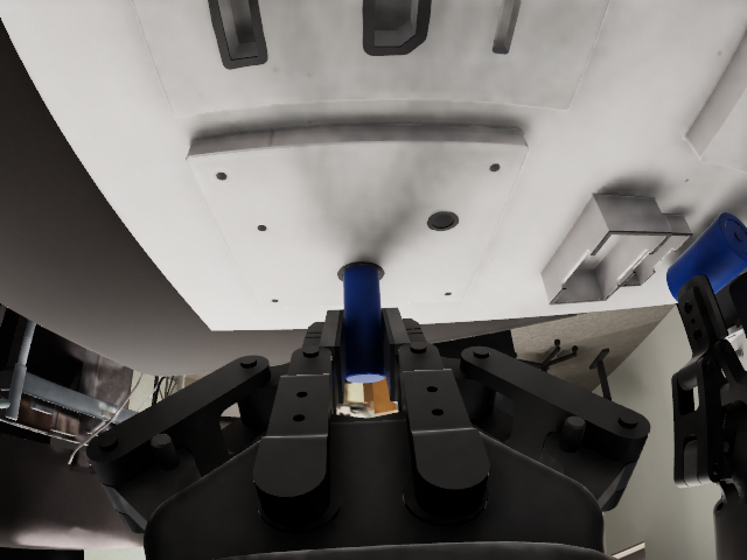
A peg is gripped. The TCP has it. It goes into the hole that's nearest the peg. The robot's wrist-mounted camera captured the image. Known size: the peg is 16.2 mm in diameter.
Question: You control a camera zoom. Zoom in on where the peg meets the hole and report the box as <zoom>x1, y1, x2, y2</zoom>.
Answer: <zoom>250, 230, 440, 420</zoom>
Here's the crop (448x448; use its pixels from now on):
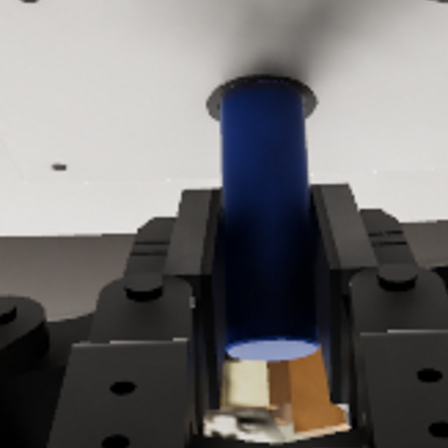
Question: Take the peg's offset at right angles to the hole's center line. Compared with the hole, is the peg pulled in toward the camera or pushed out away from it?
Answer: Pulled in
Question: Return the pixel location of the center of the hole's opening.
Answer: [262, 105]
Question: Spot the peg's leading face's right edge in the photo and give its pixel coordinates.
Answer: [304, 98]
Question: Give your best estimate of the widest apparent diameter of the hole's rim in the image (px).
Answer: 88
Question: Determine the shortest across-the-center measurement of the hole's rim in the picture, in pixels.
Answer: 44
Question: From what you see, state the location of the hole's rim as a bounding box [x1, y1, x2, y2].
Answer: [217, 81, 306, 126]
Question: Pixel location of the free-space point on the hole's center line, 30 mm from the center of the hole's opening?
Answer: [268, 249]
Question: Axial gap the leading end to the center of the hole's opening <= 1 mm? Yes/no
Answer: Yes
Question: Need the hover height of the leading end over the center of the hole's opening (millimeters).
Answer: 0.4
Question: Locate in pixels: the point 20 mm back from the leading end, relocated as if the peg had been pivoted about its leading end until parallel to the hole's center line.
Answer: [265, 194]
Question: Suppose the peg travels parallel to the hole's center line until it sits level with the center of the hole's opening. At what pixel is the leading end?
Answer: [261, 98]
